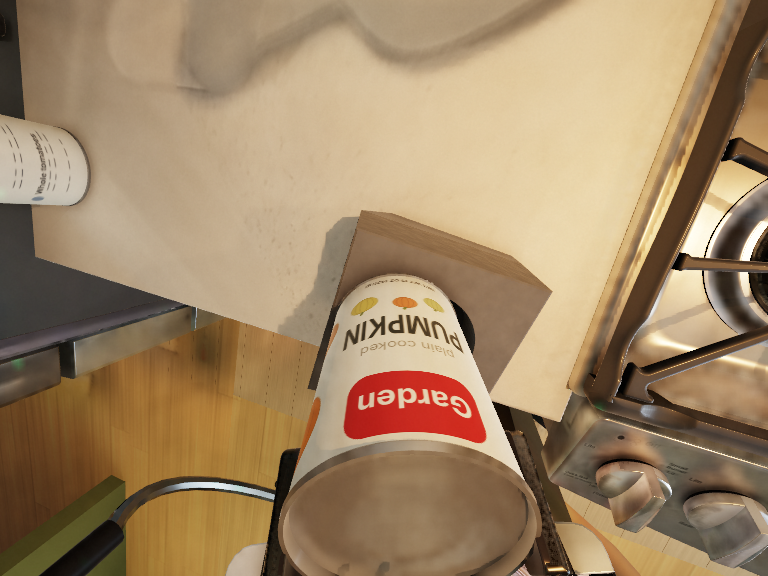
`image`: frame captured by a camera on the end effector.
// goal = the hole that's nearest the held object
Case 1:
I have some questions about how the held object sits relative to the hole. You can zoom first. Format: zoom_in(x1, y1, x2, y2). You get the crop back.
zoom_in(230, 146, 660, 576)
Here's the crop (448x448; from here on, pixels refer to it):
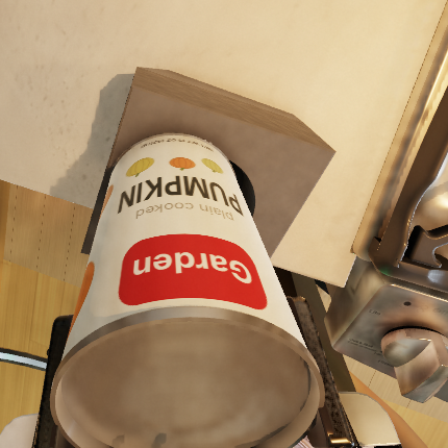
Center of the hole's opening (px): (193, 207)
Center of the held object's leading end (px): (172, 191)
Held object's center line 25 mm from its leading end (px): (173, 217)
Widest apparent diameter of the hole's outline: 124 px
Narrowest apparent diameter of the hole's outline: 102 px
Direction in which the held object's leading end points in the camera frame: [0.00, -0.42, 0.91]
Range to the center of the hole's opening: 20.6 cm
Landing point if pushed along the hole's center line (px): (171, 188)
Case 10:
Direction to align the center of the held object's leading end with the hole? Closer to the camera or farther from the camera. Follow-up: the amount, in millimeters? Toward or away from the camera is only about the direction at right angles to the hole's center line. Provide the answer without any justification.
15.3 mm farther
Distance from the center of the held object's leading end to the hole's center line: 19.0 mm
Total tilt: 0°
